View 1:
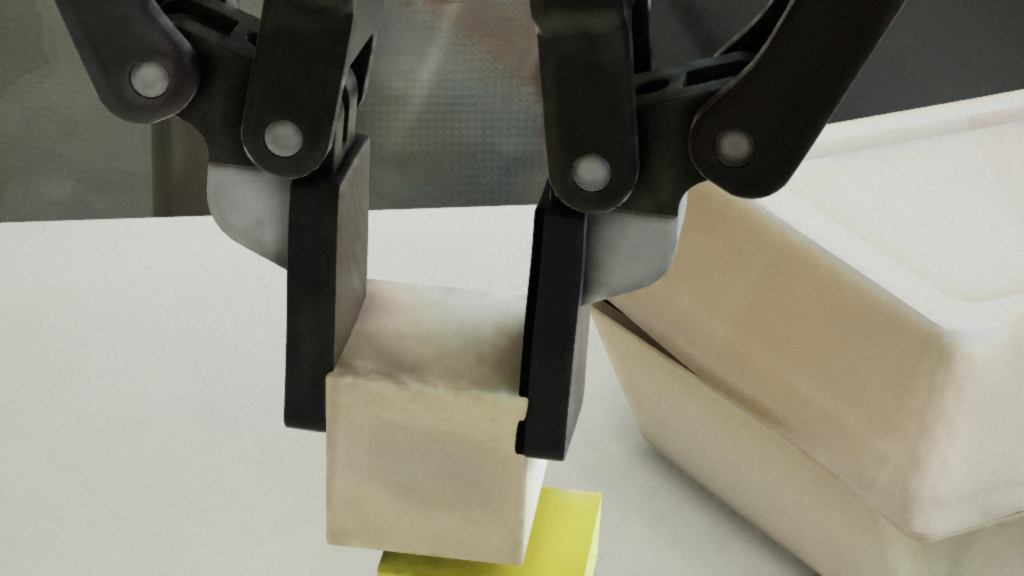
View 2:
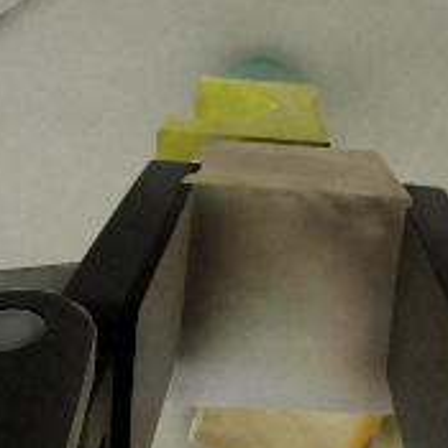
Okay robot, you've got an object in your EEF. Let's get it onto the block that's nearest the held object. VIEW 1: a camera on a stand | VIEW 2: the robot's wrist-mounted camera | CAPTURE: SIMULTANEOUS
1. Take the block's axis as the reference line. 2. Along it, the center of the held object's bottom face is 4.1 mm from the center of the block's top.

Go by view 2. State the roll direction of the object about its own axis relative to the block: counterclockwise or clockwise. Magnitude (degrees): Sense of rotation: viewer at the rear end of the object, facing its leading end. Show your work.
Across its leading end, its midline runs from (199, 222) to (370, 234)
Matched to the block, that would run from (199, 222) to (370, 233)
So it's rolled about 0°
Final answer: 0 degrees

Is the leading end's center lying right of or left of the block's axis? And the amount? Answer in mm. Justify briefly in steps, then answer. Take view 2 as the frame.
Leading end at (285, 228), block at (238, 219)
Gap along the axis ≈ 4.1 mm
Pushed straight on, it lands at (285, 219)
Its miss has a component of 46.4 px right
Scale that way ≈ 5.85 px/mm
Offset = 46.4 / 5.85 = 7.9 mm
Final answer: 7.9 mm right

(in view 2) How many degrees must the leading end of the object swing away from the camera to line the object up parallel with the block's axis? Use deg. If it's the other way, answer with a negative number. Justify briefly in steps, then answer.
If it were straight, the object would be seen about 22° from end-on
It's seen about 18° from end-on
Its rear end leans 22 - 18 = 4° towards the camera, so its leading end points away from the camera
Final answer: -4
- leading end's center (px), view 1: (440, 501)
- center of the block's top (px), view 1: (492, 529)
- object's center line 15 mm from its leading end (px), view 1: (442, 415)
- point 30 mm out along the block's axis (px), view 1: (502, 348)
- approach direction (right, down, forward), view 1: [-0.05, 0.90, 0.44]
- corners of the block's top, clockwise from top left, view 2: (156, 129), (332, 141), (317, 304), (147, 294)
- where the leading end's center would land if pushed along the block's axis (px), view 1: (439, 525)

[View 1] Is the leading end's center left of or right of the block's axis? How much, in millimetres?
7.9 mm left

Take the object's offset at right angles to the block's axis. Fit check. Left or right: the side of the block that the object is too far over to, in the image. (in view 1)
Left
